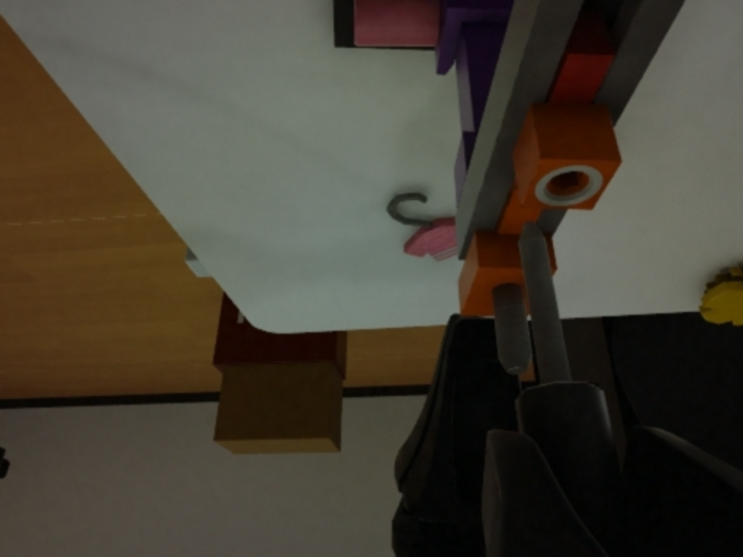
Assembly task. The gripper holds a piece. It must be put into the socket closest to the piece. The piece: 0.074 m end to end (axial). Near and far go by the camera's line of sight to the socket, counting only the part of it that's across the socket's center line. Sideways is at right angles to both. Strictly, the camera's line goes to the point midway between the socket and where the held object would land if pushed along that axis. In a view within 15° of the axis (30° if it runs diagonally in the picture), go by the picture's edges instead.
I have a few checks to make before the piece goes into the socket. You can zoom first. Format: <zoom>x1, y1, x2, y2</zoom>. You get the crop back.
<zoom>390, 100, 640, 350</zoom>
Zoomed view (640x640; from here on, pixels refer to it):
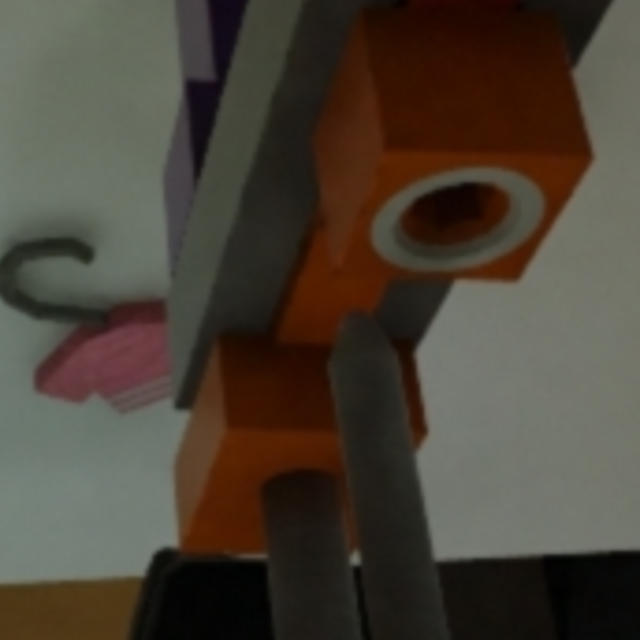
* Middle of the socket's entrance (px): [456, 222]
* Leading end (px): [354, 313]
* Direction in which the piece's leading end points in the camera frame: [-0.03, -0.90, 0.44]
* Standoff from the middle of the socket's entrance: 6.5 mm
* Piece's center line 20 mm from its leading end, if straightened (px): [384, 509]
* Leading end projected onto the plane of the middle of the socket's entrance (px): [346, 255]
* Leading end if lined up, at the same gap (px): [468, 281]

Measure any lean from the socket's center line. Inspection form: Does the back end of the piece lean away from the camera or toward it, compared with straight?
The back end leans 3.7° away from the camera.

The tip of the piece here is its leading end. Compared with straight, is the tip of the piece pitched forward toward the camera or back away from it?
The tip is pitched forward toward the camera.

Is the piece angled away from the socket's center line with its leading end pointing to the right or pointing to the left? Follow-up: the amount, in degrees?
0.8° left

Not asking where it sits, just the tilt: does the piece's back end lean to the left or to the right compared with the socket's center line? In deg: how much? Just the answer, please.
0.8° right
